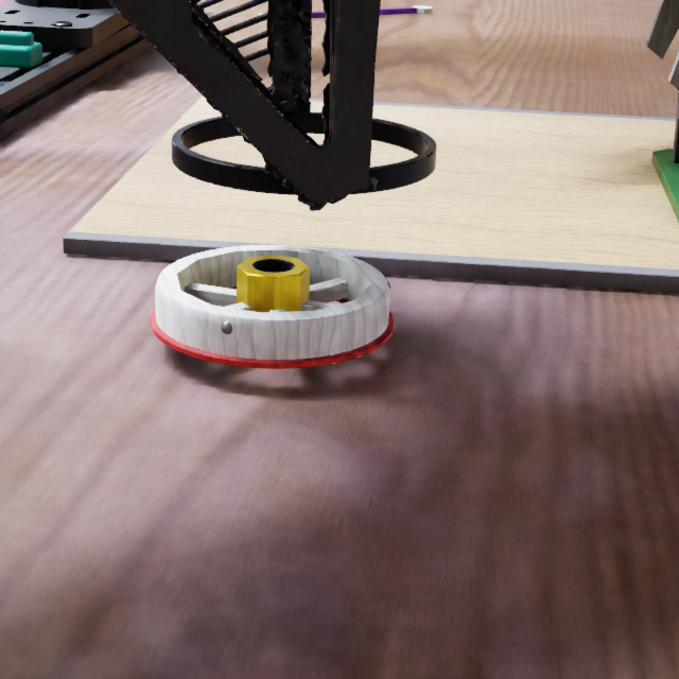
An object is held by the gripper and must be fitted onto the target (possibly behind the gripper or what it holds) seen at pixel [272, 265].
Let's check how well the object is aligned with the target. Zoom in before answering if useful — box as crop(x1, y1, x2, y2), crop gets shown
crop(140, 0, 510, 370)
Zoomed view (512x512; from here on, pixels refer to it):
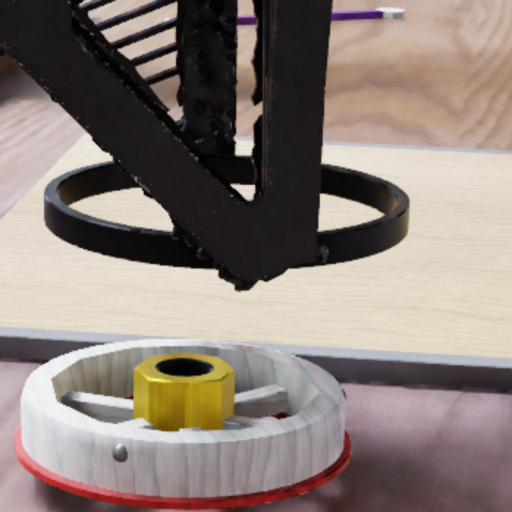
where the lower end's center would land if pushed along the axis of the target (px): (223, 364)
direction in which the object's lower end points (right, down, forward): [-0.03, 0.93, 0.36]

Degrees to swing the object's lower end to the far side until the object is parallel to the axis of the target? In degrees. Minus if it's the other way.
0
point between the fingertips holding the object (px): (236, 228)
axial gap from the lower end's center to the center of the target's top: 29.7 mm
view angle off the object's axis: 76°
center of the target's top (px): (183, 367)
